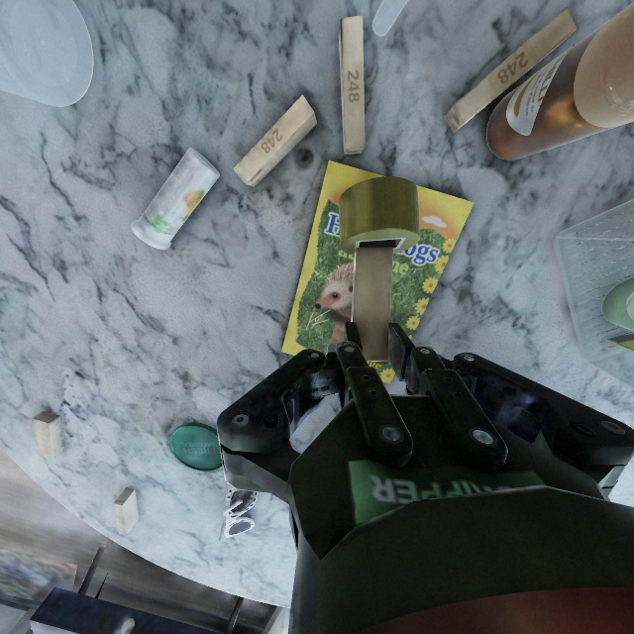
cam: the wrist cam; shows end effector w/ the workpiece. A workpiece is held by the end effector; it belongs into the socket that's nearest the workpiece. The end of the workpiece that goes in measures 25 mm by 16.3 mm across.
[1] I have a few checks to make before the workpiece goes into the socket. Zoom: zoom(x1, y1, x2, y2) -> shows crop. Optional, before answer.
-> zoom(290, 210, 470, 390)
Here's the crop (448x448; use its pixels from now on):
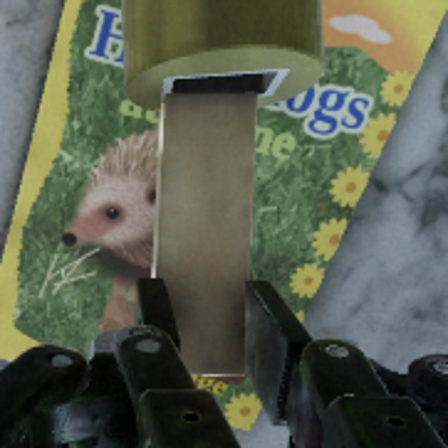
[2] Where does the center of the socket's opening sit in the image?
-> (220, 86)
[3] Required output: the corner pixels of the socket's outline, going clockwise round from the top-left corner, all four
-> (173, 78), (278, 71), (264, 94), (169, 100)
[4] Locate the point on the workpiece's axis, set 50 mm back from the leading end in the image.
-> (203, 278)
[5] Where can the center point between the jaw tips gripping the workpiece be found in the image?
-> (197, 312)
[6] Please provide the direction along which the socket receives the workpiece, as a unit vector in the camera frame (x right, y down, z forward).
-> [-0.03, -1.00, 0.06]
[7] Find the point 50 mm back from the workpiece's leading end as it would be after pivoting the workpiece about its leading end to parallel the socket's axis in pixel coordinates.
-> (213, 277)
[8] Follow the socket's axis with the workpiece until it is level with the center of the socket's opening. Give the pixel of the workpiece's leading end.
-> (206, 95)
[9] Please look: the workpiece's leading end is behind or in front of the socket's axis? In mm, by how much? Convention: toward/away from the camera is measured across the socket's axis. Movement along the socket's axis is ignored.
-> Behind, 6.6 mm
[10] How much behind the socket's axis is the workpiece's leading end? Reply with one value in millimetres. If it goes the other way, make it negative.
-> 6.6
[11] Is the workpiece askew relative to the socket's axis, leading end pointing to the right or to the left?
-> Right
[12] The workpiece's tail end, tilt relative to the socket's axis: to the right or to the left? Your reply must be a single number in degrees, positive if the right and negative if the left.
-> -3
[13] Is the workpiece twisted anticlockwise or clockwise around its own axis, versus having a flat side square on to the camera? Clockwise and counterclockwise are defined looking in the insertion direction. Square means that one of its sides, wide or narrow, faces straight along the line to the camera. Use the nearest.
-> Clockwise
